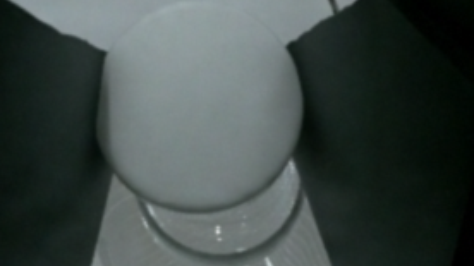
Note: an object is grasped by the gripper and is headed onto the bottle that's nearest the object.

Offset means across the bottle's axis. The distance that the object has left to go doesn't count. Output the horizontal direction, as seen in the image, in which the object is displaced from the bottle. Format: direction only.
left
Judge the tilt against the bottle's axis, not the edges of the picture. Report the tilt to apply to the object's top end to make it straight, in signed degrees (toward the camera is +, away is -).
-18°
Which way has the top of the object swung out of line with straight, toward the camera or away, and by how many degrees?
Toward the camera, 18°
